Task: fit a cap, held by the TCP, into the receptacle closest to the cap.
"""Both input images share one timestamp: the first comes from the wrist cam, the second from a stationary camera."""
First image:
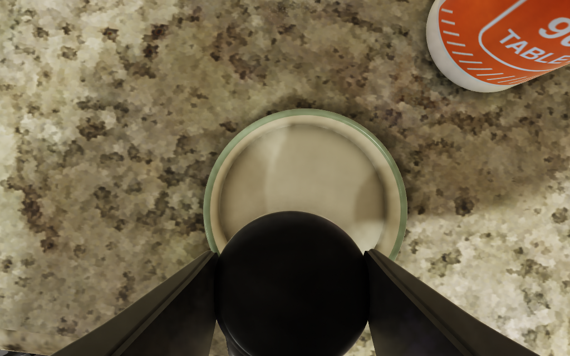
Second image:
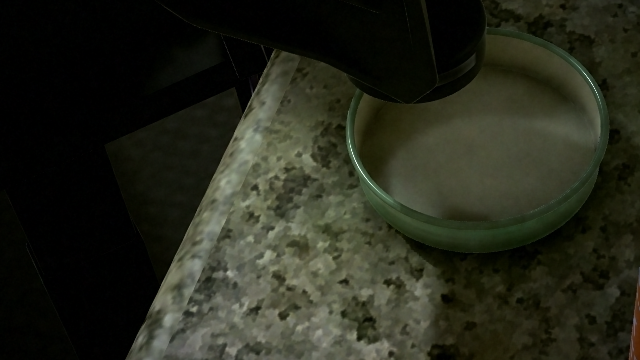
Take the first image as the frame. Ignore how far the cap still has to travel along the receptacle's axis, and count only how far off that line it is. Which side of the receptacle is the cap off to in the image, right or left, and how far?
Left, 6.1 mm
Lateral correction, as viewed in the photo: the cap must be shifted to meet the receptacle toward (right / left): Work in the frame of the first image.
Right
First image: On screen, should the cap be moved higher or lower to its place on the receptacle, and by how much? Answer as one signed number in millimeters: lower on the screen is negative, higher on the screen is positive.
+17.8 mm
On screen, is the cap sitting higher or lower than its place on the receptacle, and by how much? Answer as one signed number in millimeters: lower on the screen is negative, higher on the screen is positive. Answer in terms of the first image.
-17.8 mm
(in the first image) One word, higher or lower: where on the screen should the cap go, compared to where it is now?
higher
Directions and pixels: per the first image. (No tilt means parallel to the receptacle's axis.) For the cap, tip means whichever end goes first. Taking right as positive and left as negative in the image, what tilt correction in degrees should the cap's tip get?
-4°
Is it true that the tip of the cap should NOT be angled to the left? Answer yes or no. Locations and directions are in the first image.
no
